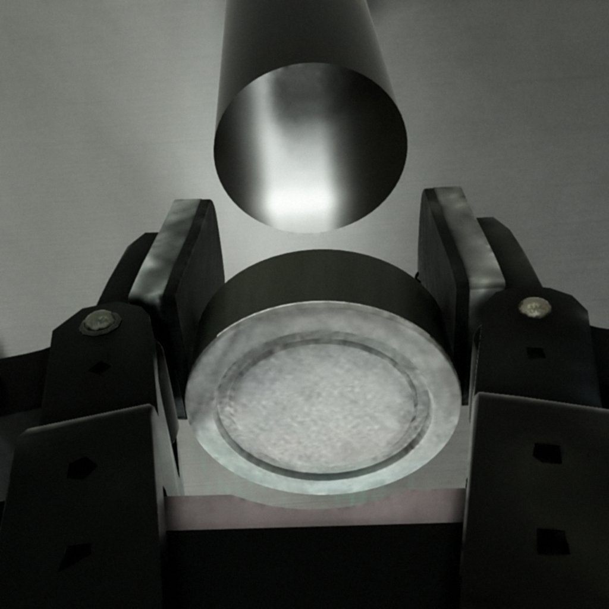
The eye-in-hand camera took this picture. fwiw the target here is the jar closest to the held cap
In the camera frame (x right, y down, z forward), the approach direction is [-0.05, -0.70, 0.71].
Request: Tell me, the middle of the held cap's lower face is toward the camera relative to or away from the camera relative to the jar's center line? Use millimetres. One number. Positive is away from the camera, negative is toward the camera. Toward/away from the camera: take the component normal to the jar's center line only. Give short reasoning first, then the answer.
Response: Leading end at (321, 353), jar at (311, 156)
Gap along the axis ≈ 49.2 mm
Pushed straight on, it lands at (305, 180)
Its miss has a component of 22.6 px away from the camera
Scale that way ≈ 4.07 px/mm
Offset = 22.6 / 4.07 = 5.6 mm
So: +5.6

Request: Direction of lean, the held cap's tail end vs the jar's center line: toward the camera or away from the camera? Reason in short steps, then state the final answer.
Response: If it were straight, the held cap would be seen about 49° from end-on
It's seen about 43° from end-on
Its tail end leans 49 - 43 = 6° toward the camera, so its leading end points away from the camera
So: toward
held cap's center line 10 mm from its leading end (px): (322, 399)
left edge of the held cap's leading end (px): (198, 360)
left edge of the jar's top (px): (214, 167)
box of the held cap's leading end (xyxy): [196, 249, 447, 434]
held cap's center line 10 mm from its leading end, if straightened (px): (326, 403)
